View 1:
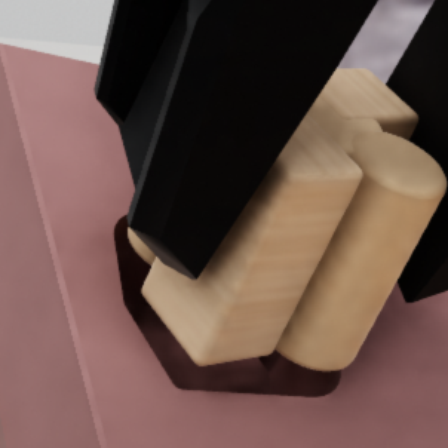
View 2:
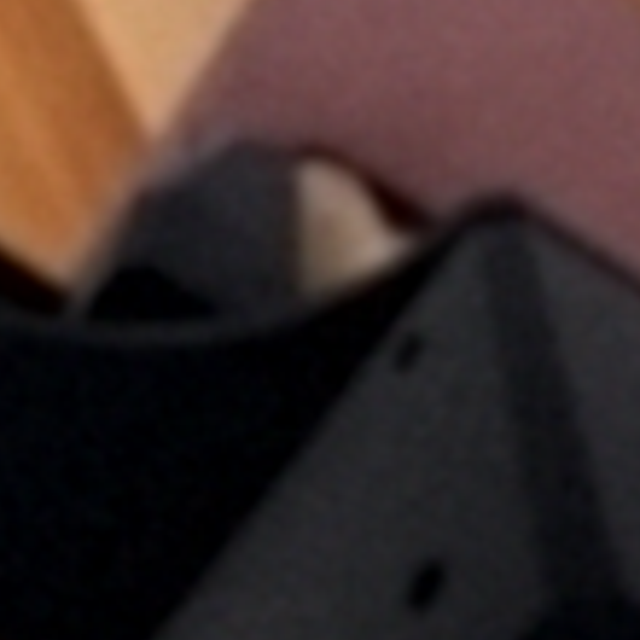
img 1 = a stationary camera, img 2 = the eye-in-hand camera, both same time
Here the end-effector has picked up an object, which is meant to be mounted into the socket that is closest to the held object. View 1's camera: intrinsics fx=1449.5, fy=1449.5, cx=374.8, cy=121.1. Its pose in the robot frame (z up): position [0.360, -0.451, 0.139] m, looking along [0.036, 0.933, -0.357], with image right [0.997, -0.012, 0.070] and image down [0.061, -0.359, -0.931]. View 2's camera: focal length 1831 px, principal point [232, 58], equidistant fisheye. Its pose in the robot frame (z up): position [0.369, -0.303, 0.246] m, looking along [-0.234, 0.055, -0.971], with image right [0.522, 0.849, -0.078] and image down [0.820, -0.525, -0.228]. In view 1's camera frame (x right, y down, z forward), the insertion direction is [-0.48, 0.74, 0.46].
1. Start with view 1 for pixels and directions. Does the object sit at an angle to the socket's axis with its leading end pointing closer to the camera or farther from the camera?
Closer

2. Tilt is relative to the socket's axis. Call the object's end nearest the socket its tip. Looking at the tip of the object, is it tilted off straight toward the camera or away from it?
Toward

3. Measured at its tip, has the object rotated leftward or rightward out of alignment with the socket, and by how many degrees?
Rightward, 5°

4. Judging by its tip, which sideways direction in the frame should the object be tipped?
Left

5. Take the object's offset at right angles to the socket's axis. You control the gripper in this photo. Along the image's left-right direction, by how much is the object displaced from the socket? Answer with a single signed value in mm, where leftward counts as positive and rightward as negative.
-0.6 mm

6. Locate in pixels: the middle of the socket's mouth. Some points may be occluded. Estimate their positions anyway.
[232, 303]

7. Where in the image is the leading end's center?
[243, 295]

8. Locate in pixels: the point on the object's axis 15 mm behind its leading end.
[293, 195]

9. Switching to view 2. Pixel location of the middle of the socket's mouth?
[323, 302]

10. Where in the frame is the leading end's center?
[326, 314]

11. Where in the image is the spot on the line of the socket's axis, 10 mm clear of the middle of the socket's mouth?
[328, 339]

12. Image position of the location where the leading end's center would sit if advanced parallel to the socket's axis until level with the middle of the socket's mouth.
[325, 308]

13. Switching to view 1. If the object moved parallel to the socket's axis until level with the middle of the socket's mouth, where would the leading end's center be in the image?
[237, 306]

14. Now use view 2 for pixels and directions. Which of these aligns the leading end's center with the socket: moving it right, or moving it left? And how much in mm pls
0.1 mm left
